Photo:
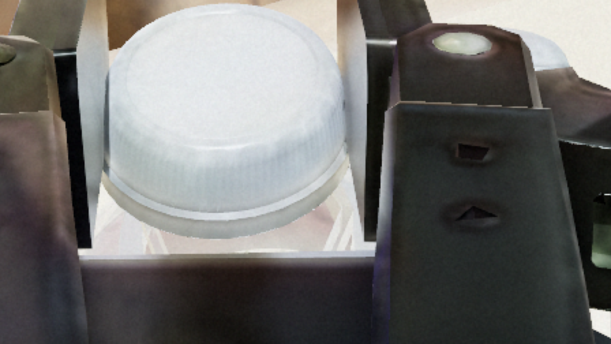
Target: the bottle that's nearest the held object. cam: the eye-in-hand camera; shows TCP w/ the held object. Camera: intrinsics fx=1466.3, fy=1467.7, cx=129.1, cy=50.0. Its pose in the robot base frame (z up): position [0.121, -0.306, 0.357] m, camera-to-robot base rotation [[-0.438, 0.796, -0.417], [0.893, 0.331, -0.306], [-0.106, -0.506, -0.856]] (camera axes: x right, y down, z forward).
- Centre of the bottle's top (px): [244, 208]
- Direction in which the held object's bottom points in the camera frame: [0.07, 0.75, 0.66]
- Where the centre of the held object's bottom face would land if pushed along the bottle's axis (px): [225, 163]
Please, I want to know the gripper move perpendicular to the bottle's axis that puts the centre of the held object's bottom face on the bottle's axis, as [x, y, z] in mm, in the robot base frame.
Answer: [4.4, 4.4, 0.0]
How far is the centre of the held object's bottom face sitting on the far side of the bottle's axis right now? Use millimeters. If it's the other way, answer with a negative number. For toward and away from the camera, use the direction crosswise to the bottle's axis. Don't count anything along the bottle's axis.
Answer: 6
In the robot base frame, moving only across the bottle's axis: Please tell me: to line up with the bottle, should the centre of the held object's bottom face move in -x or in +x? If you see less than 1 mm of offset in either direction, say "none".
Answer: +x
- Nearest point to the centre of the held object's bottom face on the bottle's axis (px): [242, 190]
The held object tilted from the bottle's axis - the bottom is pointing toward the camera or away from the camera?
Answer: Toward
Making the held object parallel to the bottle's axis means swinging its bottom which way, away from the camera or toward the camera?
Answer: Away
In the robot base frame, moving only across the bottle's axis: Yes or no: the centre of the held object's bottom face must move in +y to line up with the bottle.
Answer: Yes
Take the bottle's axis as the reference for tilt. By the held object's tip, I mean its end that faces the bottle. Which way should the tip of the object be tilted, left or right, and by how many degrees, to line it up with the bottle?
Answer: Right, 2.8 degrees
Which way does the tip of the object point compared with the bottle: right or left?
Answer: Left
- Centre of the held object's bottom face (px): [223, 144]
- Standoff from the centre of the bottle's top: 5 mm
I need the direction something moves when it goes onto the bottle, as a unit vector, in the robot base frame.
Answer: [0.00, 0.00, -1.00]
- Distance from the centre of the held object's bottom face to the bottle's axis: 6 mm
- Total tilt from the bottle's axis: 17.9°
